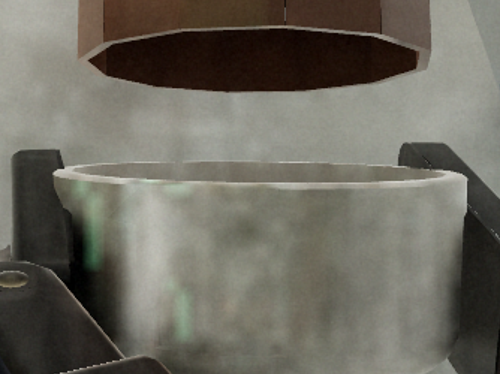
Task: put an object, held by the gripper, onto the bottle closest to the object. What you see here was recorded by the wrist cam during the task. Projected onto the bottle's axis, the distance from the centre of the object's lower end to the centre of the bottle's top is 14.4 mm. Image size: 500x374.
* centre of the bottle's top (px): (250, 65)
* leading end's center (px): (253, 170)
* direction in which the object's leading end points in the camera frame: [0.00, -1.00, 0.06]
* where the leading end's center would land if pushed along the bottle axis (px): (252, 66)
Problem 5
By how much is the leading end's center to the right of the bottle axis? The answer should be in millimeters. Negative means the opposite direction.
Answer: 0
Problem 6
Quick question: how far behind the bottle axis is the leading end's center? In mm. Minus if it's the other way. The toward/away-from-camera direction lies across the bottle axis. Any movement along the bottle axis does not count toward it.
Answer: 0
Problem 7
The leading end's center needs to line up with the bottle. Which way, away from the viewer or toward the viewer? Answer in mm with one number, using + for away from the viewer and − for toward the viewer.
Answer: 0
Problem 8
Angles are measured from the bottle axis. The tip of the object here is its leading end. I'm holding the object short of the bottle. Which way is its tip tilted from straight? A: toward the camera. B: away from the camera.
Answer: A
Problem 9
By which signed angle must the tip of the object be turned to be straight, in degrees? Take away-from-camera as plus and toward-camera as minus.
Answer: +9°
